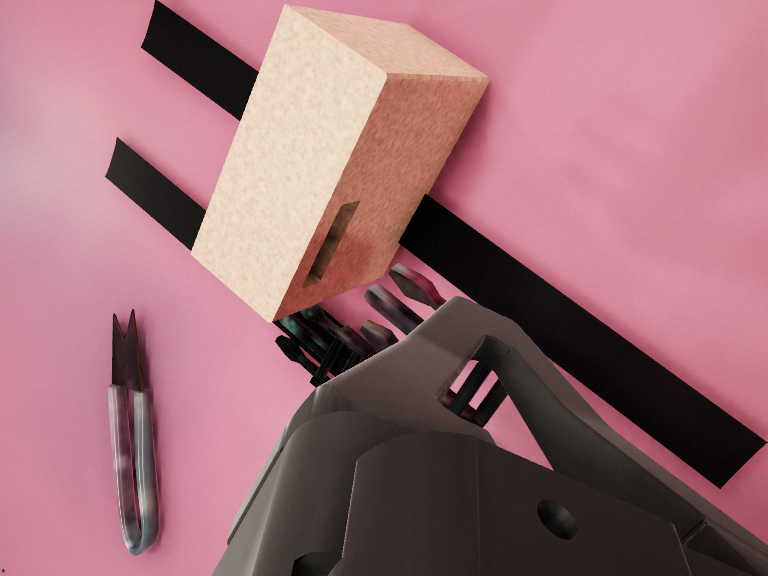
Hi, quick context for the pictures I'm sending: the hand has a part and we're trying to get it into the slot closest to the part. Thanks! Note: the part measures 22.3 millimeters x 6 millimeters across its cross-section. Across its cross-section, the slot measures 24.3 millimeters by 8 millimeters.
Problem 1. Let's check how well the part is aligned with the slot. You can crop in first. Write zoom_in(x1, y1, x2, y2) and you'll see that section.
zoom_in(180, 100, 620, 540)
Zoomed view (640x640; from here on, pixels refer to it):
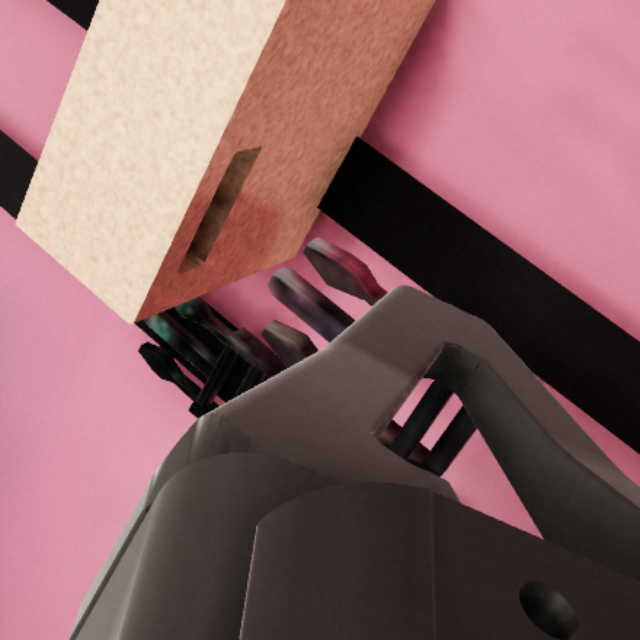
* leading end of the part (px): (275, 276)
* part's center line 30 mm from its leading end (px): (437, 409)
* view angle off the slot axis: 67°
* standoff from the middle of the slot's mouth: 18.1 mm
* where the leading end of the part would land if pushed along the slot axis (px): (186, 205)
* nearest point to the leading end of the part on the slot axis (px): (302, 279)
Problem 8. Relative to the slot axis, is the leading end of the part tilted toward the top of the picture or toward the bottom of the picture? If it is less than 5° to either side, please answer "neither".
neither
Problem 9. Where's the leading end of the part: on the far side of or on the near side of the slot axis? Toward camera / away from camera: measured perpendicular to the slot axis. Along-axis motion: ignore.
near side
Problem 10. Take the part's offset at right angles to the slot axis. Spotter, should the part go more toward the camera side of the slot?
No
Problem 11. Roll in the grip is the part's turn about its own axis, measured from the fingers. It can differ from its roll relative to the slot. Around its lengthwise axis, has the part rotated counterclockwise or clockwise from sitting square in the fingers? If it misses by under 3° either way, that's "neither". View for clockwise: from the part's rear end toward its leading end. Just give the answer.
counterclockwise
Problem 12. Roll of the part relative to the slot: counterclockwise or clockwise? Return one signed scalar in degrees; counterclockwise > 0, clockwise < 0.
+7
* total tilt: 1°
